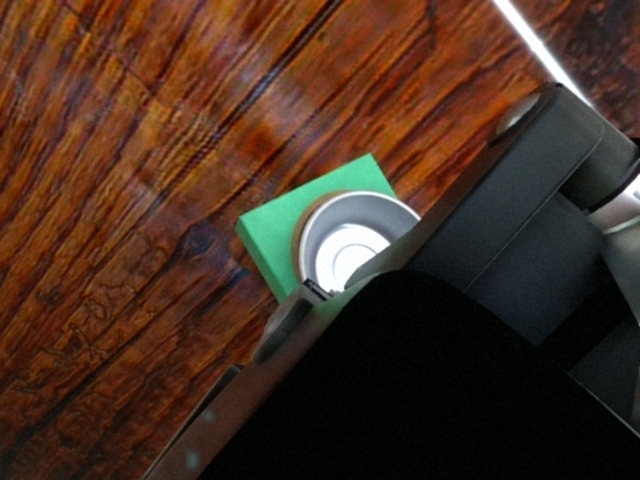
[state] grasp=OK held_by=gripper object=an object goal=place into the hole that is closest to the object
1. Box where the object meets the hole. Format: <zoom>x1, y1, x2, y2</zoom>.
<zoom>240, 160, 510, 430</zoom>
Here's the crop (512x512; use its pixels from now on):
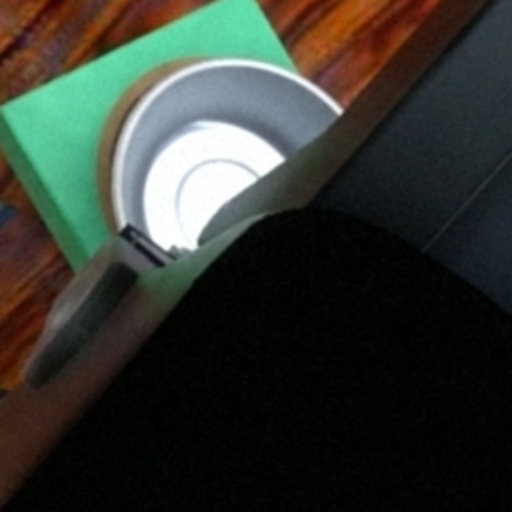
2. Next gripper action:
Tilt the object's tail end 7° down in the image, pivoting on its leading end. Move the object 10.2 mm up in the image and 3.5 mm away from the camera. Then guide it straight in.
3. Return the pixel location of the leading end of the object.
[226, 211]
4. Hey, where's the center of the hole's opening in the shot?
[219, 176]
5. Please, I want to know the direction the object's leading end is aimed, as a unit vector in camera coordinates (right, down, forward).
[-0.29, 0.32, 0.90]
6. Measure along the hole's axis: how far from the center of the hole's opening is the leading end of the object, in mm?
4.1 mm
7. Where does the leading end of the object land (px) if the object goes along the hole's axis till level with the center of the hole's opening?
[219, 212]
